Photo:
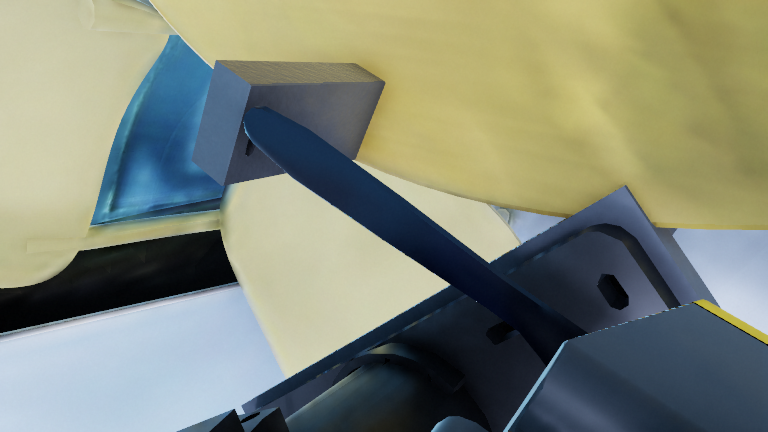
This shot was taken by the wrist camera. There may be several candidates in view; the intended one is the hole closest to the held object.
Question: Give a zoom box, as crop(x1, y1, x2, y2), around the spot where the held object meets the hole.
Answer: crop(180, 50, 380, 250)
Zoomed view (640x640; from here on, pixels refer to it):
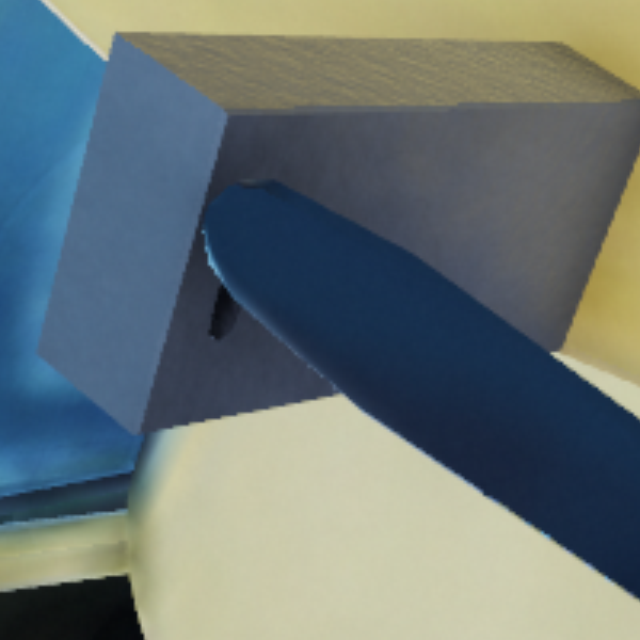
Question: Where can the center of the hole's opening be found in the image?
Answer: (236, 277)
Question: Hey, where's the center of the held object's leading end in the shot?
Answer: (217, 213)
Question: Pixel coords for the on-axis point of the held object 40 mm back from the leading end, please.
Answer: (574, 480)
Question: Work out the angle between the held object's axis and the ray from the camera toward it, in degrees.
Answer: 51°
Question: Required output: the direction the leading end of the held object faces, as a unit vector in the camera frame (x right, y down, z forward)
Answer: [-0.74, -0.55, 0.38]
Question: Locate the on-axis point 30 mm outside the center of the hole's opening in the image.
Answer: (479, 462)
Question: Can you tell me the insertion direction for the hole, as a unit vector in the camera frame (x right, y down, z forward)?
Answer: [-0.74, -0.55, 0.39]
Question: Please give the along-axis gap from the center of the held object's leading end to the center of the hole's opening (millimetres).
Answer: 2.3 mm
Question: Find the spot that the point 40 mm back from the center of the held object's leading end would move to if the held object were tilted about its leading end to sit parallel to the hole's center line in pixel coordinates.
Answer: (574, 478)
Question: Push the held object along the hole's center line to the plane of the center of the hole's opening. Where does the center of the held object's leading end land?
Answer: (199, 199)
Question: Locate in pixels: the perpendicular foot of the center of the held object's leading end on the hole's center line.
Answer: (254, 291)
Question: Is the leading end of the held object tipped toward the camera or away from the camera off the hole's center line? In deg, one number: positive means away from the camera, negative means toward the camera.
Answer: 0
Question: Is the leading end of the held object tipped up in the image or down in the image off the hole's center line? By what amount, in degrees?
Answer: 0°
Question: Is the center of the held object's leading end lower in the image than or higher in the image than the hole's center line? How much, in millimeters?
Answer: higher, 3.4 mm
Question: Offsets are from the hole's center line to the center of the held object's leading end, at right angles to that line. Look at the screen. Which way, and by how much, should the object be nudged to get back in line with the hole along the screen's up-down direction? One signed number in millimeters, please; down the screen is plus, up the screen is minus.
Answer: +3.4 mm
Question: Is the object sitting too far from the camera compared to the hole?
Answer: No
